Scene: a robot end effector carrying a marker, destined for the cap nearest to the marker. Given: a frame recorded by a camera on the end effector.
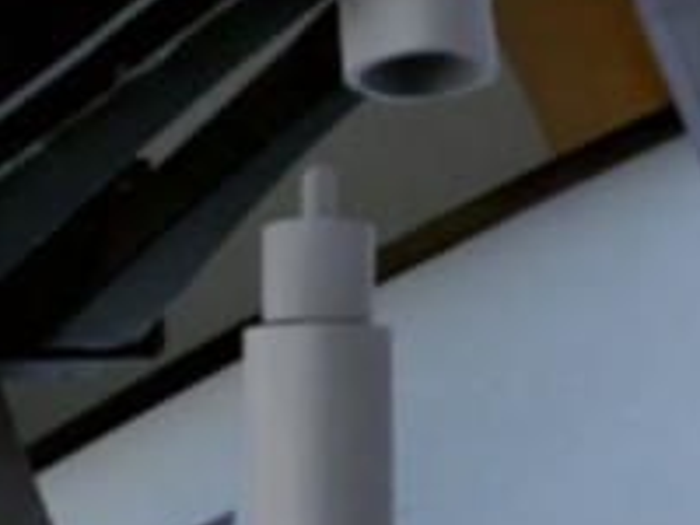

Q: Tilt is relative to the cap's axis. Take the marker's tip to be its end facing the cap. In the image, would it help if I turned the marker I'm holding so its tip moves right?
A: No

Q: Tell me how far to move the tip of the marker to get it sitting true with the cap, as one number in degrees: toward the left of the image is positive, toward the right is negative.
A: 4°

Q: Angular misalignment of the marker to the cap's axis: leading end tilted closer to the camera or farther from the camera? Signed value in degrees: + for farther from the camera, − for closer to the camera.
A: 0

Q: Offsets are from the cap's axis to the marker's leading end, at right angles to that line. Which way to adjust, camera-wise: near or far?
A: Near.

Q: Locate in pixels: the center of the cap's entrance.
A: (421, 76)

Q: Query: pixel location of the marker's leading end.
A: (318, 164)

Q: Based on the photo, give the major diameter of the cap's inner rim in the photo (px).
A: 125 px

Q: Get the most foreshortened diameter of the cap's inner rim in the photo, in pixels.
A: 44 px

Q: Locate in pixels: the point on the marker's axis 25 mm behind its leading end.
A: (320, 428)

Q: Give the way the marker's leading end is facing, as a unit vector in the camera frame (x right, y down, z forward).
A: [-0.01, -1.00, -0.08]

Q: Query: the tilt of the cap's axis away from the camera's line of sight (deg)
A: 69°

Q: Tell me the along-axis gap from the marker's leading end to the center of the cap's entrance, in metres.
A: 0.0058 m

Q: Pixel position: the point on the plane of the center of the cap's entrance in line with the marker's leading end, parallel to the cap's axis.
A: (314, 107)

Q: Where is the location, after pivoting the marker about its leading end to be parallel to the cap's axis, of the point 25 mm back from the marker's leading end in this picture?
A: (338, 428)

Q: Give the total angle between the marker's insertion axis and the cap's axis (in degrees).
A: 4°
